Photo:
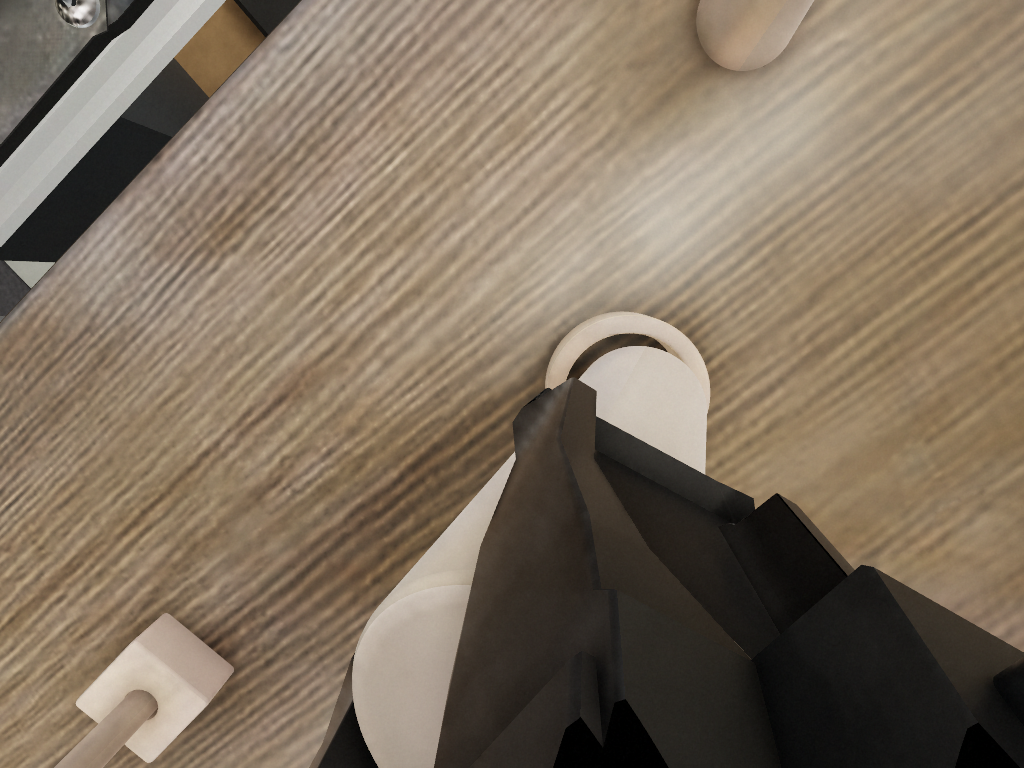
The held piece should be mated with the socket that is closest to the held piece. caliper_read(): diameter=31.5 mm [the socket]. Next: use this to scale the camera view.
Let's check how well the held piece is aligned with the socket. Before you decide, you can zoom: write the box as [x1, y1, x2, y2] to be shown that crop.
[500, 270, 740, 510]
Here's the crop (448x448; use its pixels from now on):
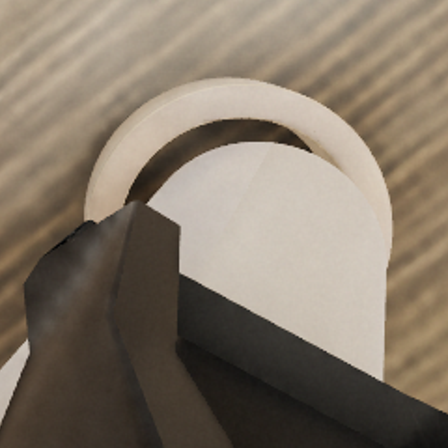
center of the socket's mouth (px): x=238, y=237
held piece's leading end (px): x=258, y=259
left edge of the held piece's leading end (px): x=140, y=248
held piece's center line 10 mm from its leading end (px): x=247, y=285
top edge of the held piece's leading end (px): x=262, y=141
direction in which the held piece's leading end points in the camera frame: [0.33, -0.25, 0.91]

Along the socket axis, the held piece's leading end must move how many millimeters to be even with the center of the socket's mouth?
Hard to tell from nearly end-on: probably 8 to 24 mm. A look from the side would help.
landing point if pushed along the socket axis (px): x=242, y=238

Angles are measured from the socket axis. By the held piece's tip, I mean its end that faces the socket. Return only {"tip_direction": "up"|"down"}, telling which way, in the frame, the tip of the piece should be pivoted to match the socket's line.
{"tip_direction": "down"}

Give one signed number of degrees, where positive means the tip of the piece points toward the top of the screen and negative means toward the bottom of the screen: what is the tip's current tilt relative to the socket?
5

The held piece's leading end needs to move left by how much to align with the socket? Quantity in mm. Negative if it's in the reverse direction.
1

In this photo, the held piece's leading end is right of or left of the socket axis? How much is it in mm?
right, 1 mm

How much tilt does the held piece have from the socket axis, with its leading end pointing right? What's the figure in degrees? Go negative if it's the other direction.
16
